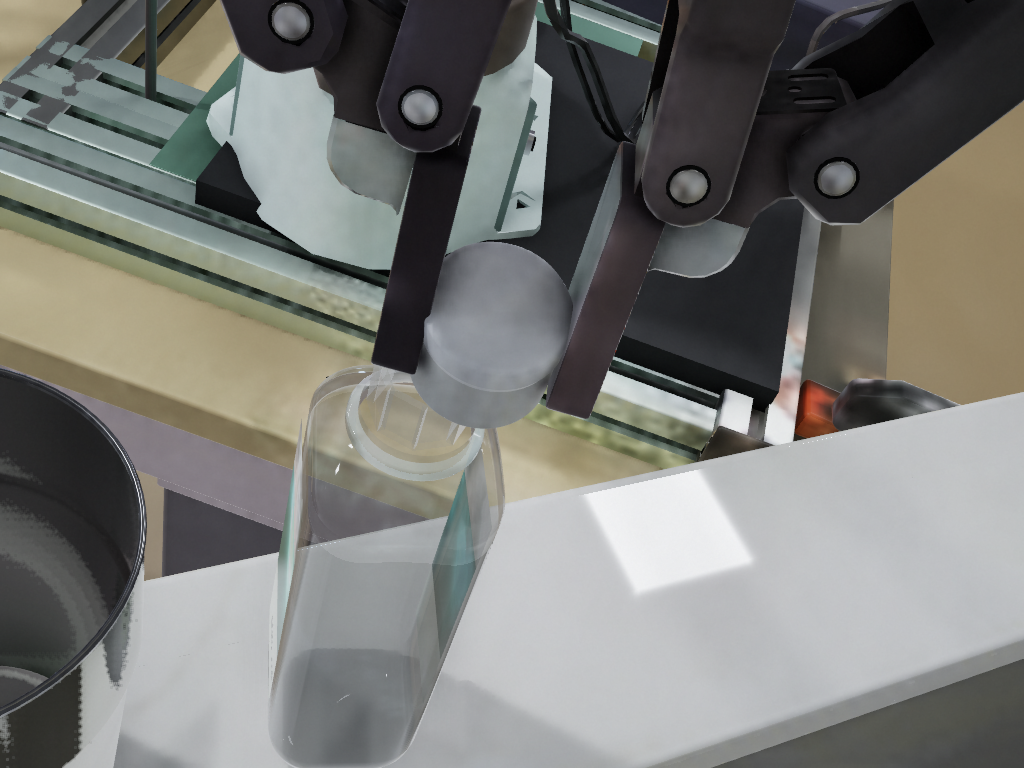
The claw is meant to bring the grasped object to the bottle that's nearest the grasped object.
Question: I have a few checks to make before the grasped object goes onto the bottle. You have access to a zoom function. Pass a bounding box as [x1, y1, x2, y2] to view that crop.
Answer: [310, 200, 600, 490]
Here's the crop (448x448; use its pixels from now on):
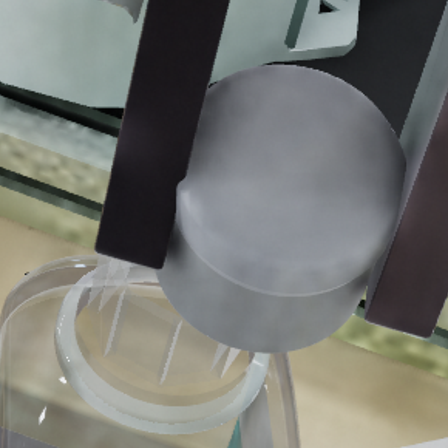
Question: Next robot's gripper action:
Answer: Swing the grasped object's rear end 15° further from the camera, pivoting on its lower end. Move the grasped object 7 mm to the left. Then slide it straight on.
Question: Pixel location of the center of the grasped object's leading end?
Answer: (260, 254)
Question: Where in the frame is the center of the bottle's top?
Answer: (185, 261)
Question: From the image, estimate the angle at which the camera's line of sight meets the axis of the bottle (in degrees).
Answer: 43
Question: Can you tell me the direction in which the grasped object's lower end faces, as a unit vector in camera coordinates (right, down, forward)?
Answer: [-0.19, 0.45, 0.87]
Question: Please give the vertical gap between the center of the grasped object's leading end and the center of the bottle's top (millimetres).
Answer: 5
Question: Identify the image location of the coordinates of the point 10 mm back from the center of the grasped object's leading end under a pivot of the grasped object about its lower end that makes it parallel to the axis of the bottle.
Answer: (281, 189)
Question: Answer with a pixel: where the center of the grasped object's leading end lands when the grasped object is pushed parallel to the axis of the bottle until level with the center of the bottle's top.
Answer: (250, 285)
